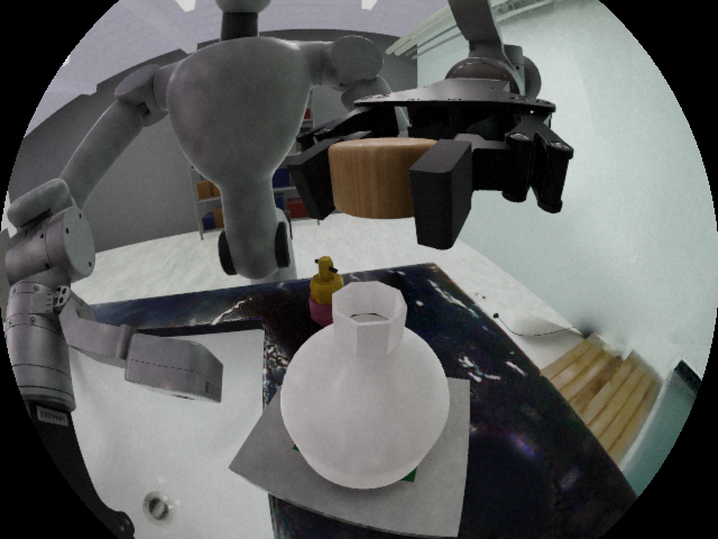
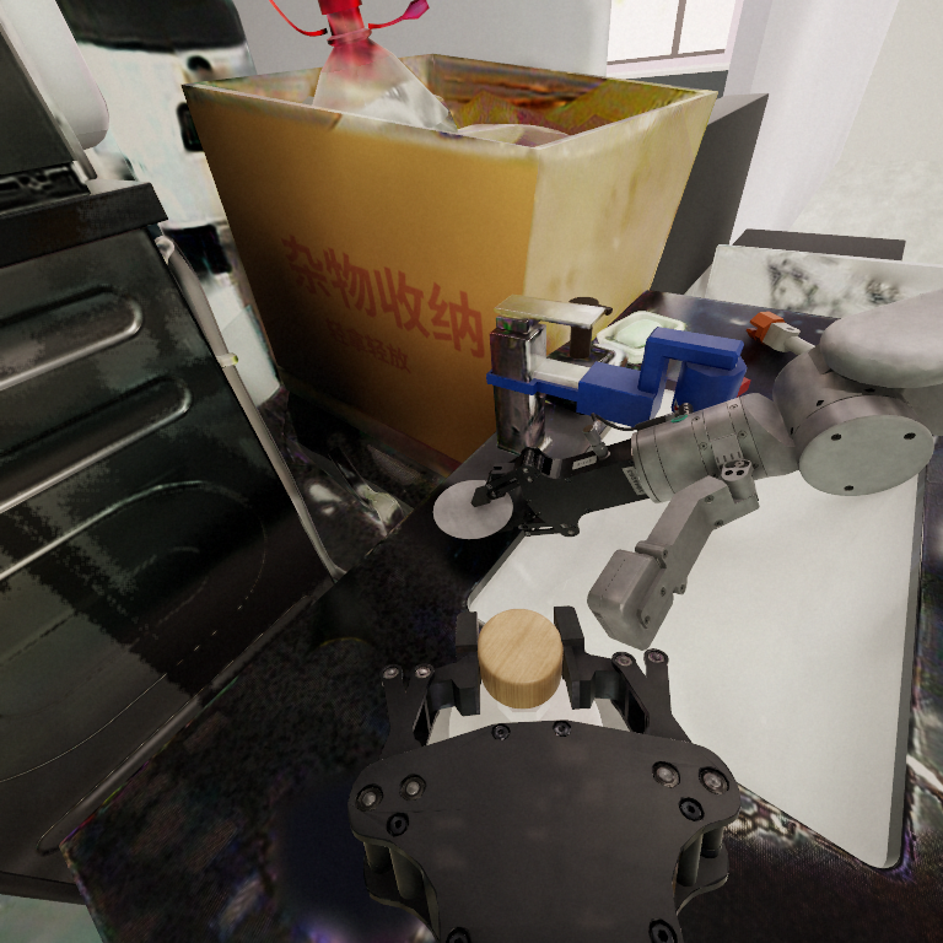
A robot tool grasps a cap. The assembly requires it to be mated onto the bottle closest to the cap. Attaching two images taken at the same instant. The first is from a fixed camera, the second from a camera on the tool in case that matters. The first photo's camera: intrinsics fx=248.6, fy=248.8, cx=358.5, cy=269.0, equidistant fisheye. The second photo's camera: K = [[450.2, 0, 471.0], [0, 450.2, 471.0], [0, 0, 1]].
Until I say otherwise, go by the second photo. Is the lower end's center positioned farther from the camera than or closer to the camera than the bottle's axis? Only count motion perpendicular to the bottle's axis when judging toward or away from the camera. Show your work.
The second photo: lower end at [520, 668], bottle at [522, 683]
The first photo: lower end at [387, 200], bottle at [368, 300]
Let g be the gap along the axis, d the offset away from the second photo's camera, and s the offset to the right in the second photo
s ≈ -0.6 mm
In the second photo it looks 5.0 mm out along the axis: 0.38 g + 0.93 d = 5.0
In the first photo it looks 27.7 mm out along the axis: 0.81 g - 0.47 d + 0.36 s = 27.7
Solving: g = 30.4 mm, d = -7.0 mm
Answer: closer
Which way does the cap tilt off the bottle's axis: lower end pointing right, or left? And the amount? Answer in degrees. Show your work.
Lower end at [520, 668]
10 mm back along its center line: [519, 653]
If it were straight, that would be at [519, 656]
The difference has a component of 0.3 px right
At about 2.83 px/mm, that's 0.3 / 2.83 = 0.1 mm
Its top leans asin(0.1 / 10) = 1° that way, so its lower end points left
Answer: left, 1°
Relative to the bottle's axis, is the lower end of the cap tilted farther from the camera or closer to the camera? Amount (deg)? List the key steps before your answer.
If it were straight, the cap would be seen about 24° from end-on
It's seen about 30° from end-on
Its top leans 30 - 24 = 6° farther from the camera, so its lower end points closer to the camera
Answer: closer, 6°
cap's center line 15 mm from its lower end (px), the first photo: [385, 146]
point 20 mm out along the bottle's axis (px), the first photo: [369, 241]
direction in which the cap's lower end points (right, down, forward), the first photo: [0.07, 0.83, 0.55]
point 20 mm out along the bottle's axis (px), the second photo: [521, 662]
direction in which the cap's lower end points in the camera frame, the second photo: [0.08, 0.80, 0.59]
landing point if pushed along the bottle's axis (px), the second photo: [522, 700]
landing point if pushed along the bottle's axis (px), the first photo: [383, 291]
